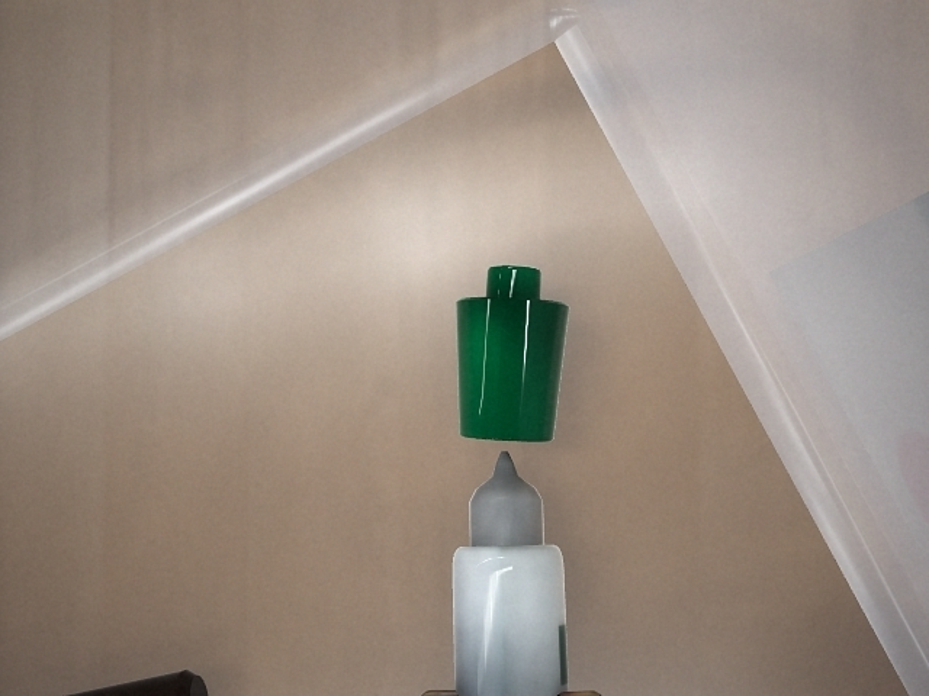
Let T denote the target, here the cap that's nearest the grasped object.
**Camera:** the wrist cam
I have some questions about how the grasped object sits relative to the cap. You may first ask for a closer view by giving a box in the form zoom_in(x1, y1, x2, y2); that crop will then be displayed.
zoom_in(300, 306, 690, 696)
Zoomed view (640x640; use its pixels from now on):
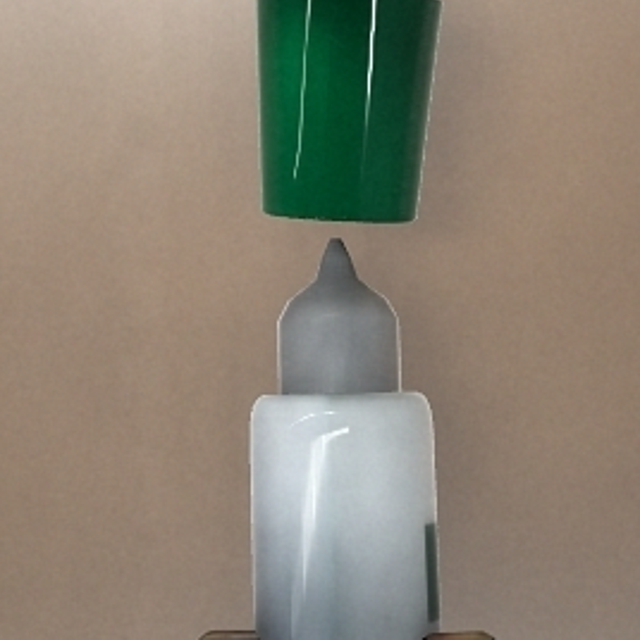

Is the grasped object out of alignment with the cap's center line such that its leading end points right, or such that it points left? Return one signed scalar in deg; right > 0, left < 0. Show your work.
Leading end at (335, 238)
30 mm back along its center line: (345, 554)
If it were straight, that would be at (320, 544)
The difference has a component of 24.6 px right
At about 10.38 px/mm, that's 24.6 / 10.38 = 2.4 mm
Its back end leans asin(2.4 / 30) = 5° that way, so its leading end points left
Final answer: -5

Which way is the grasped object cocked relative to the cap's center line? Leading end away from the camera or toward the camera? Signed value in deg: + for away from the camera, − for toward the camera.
9
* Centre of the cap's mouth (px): (338, 217)
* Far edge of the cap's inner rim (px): (338, 213)
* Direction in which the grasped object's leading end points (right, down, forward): [-0.02, -0.98, 0.20]
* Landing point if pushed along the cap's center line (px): (336, 215)
